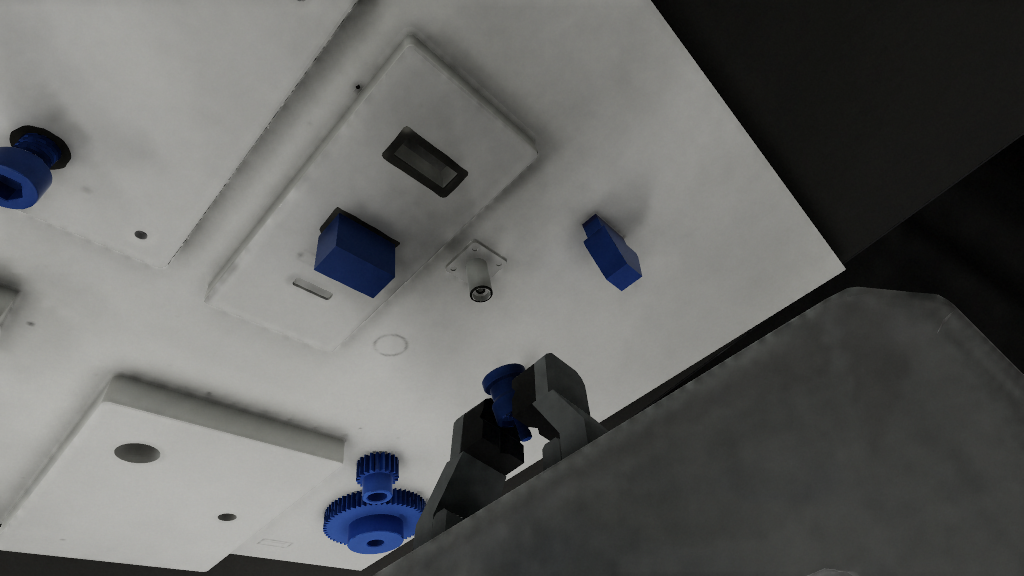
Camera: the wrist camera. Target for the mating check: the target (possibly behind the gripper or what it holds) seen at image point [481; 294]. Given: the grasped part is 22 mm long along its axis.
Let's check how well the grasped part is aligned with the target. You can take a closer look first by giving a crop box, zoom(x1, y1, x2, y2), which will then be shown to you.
zoom(370, 240, 640, 510)
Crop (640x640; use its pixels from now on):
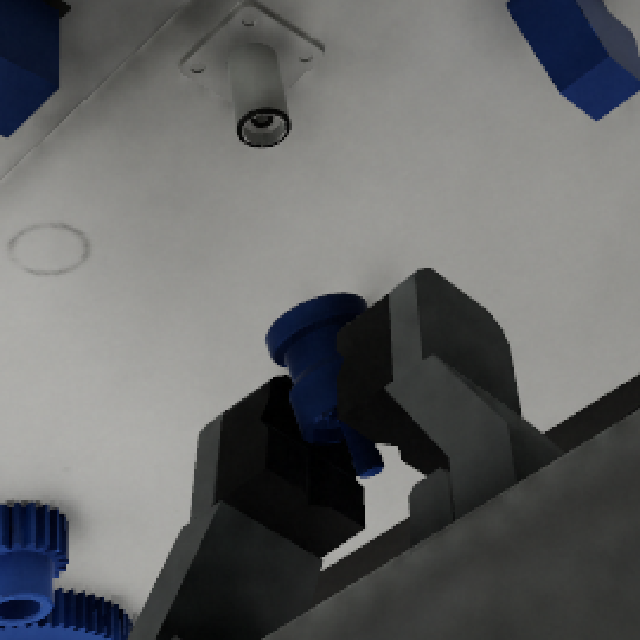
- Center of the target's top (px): [264, 130]
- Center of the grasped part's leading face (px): [315, 320]
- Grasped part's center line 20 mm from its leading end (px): [367, 454]
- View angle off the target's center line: 45 deg
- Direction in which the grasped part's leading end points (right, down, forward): [-0.35, -0.77, 0.53]

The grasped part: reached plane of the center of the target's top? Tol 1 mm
No
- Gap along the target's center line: 32.6 mm
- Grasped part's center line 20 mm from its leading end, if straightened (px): [339, 448]
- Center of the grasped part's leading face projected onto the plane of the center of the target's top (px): [282, 150]
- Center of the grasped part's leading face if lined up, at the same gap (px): [294, 300]

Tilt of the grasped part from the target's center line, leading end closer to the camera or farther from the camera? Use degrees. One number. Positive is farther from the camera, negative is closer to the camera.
-12

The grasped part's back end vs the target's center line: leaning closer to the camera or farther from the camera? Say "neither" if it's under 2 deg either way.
Farther

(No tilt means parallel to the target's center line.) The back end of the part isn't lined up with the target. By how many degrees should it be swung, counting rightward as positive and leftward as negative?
-10°

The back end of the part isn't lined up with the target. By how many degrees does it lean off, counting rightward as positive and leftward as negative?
+10°

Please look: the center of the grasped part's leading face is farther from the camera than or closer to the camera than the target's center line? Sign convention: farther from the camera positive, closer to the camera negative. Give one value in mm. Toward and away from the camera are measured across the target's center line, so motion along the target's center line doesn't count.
5.2
